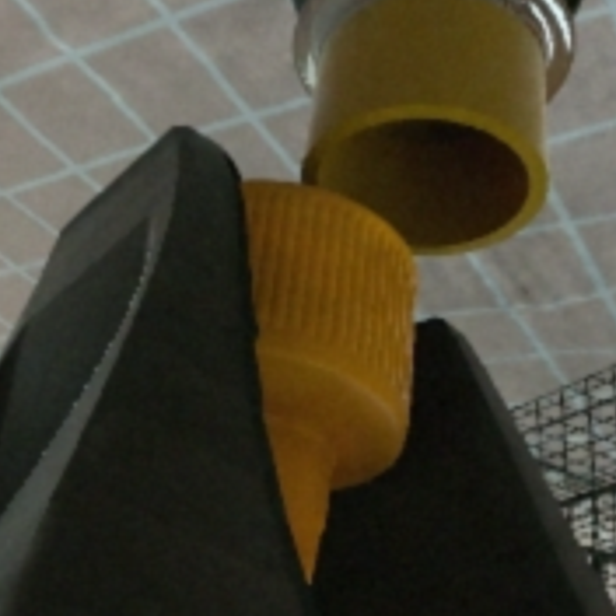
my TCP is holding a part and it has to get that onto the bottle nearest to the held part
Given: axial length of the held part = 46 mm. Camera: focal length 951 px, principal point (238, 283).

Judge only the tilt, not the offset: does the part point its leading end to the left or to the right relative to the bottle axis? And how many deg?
left, 1°

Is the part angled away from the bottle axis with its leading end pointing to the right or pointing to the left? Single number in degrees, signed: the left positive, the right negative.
1

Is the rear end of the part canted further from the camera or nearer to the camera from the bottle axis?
nearer

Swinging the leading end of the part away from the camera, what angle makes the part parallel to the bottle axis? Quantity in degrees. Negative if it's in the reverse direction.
-6

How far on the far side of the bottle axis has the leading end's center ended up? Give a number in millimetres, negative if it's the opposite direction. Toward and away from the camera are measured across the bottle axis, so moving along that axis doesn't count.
9.5
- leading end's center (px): (275, 275)
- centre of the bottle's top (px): (421, 188)
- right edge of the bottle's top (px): (547, 200)
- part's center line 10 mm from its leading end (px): (264, 350)
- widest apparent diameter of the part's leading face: 284 px
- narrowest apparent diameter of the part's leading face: 175 px
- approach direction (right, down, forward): [0.14, -0.85, 0.51]
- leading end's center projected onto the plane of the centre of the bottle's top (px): (282, 227)
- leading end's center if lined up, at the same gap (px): (418, 239)
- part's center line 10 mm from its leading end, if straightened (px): (263, 355)
